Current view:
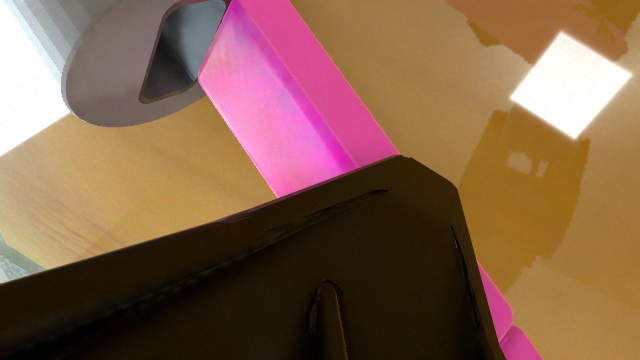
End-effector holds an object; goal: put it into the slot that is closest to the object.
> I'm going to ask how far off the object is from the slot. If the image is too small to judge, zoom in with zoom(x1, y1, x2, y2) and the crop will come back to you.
zoom(70, 0, 370, 300)
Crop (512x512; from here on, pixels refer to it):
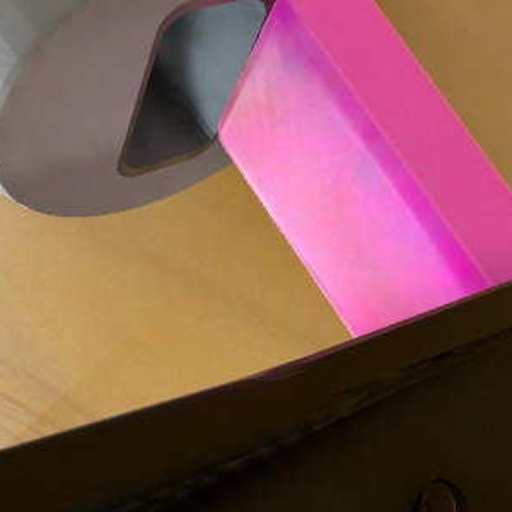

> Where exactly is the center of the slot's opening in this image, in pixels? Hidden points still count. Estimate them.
[192, 90]

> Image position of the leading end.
[275, 51]

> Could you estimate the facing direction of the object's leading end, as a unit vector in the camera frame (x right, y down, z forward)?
[-0.57, -0.81, 0.11]

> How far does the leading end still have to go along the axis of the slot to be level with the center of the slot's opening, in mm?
1.9 mm

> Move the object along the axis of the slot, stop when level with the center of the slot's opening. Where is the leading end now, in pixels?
[265, 37]

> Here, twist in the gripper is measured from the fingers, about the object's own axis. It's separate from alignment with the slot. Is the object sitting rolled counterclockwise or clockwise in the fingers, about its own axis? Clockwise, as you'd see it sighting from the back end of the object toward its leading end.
counterclockwise

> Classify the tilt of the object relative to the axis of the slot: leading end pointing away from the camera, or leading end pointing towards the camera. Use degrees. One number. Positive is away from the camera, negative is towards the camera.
-2.2

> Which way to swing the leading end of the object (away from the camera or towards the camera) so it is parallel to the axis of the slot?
away

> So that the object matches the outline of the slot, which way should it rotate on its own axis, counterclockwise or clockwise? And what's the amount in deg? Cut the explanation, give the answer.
clockwise, 0.7 deg

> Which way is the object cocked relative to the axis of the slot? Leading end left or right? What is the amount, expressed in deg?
right, 1.5 deg

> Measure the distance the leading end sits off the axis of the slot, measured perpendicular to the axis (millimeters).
9.2 mm
